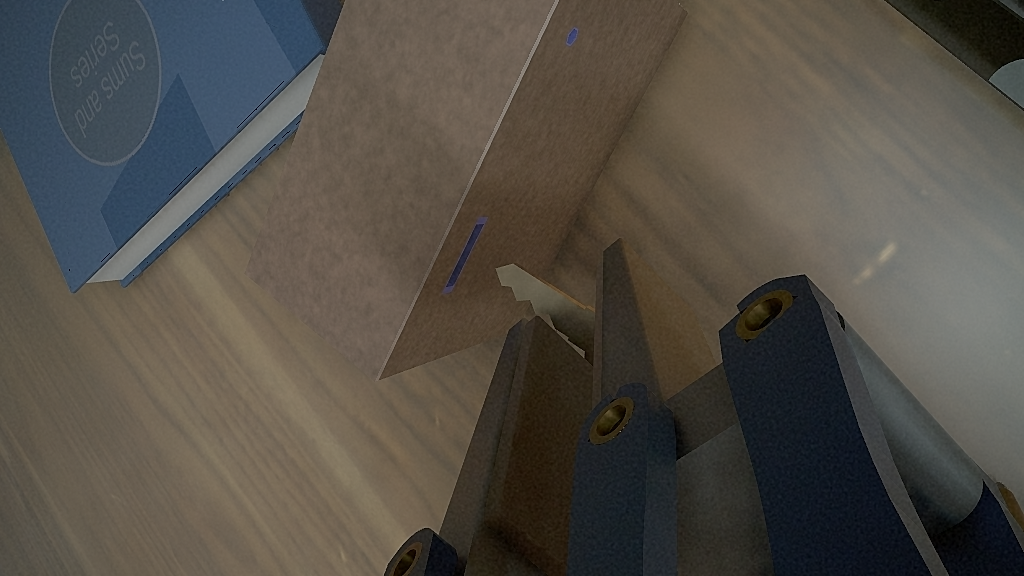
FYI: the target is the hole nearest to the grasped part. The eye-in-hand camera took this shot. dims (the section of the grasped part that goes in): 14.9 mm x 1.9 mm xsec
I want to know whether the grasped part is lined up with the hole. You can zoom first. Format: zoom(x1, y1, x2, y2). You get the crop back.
zoom(400, 190, 610, 400)
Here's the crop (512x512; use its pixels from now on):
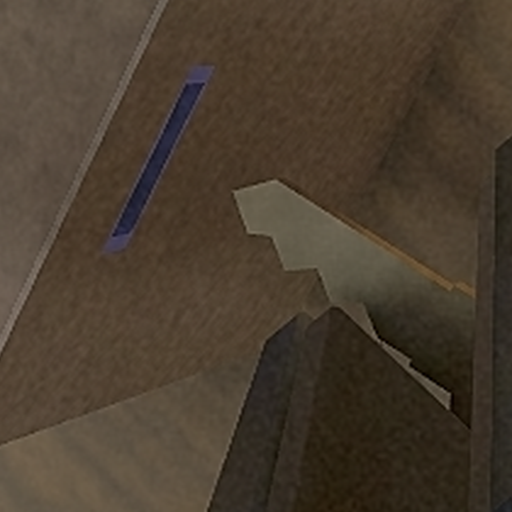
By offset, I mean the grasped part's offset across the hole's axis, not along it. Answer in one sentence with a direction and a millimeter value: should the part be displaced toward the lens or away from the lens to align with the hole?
It should be displaced 3.7 mm away from the lens.
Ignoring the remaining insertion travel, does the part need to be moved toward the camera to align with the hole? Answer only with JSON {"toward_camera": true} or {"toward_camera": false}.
{"toward_camera": false}
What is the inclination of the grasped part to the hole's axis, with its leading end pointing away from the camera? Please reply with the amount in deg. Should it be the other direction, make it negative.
-3.7
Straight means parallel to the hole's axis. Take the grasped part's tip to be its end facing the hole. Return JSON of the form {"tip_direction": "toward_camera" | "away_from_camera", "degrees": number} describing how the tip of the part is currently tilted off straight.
{"tip_direction": "toward_camera", "degrees": 3.7}
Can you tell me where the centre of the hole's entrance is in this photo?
[157, 160]
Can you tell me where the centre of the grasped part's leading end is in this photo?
[238, 188]
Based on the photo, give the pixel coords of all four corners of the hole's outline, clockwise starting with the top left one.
[186, 84], [204, 83], [130, 233], [111, 237]
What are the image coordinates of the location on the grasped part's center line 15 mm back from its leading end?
[377, 282]
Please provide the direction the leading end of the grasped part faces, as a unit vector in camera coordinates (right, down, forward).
[-0.80, -0.54, 0.27]
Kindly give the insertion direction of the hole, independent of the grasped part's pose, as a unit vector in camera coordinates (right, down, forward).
[-0.77, -0.54, 0.33]
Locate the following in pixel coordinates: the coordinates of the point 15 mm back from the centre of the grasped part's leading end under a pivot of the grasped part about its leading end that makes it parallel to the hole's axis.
[374, 282]
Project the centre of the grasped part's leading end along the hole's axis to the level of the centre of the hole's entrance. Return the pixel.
[156, 132]
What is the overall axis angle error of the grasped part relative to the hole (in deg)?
3.7
